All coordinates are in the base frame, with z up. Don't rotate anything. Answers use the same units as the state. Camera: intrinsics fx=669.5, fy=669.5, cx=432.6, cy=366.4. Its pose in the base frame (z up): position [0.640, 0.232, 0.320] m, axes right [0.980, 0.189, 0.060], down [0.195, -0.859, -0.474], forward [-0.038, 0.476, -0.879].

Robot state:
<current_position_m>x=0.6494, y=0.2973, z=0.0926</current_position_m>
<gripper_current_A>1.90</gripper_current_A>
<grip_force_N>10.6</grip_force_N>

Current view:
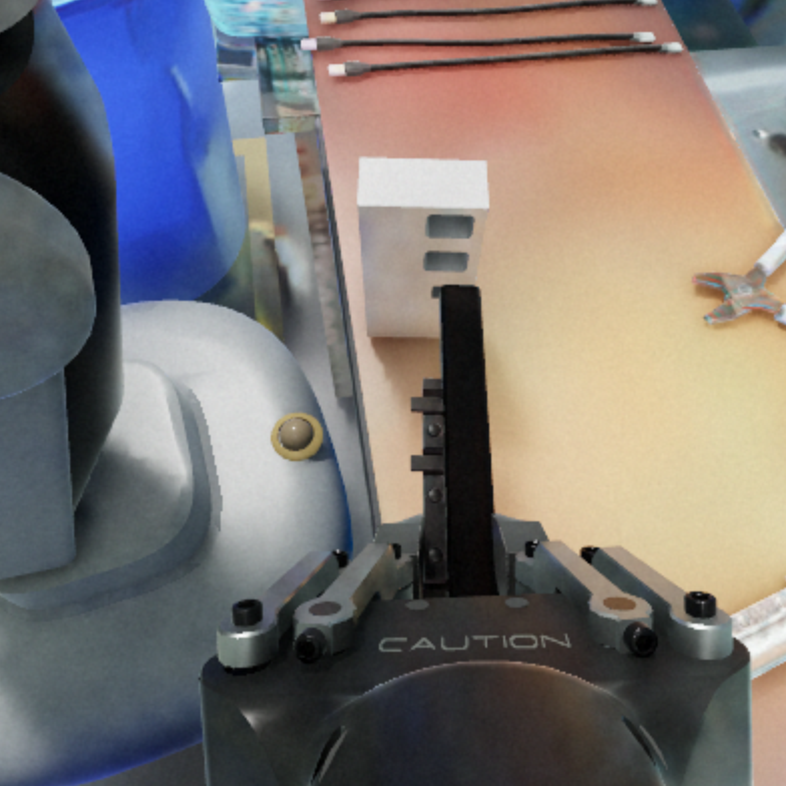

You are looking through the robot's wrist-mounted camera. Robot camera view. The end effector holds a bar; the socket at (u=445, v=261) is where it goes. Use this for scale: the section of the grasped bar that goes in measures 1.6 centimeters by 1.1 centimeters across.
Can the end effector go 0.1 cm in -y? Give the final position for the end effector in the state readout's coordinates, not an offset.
x=0.6494, y=0.2963, z=0.0926
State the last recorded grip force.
10.6 N
